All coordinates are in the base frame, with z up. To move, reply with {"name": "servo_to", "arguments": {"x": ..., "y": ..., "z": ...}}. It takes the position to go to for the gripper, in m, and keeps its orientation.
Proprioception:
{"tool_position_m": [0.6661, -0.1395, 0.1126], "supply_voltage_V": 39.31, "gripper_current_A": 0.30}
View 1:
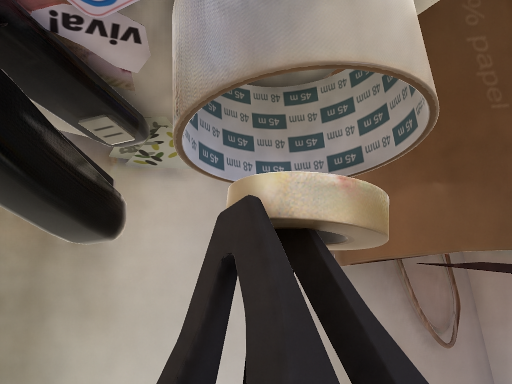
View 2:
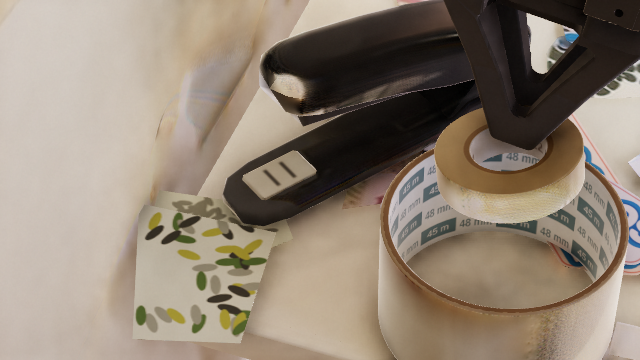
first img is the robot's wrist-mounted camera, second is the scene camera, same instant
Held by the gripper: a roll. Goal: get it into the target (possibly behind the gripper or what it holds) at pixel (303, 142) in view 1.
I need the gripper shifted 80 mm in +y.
{"name": "servo_to", "arguments": {"x": 0.6661, "y": -0.0595, "z": 0.1126}}
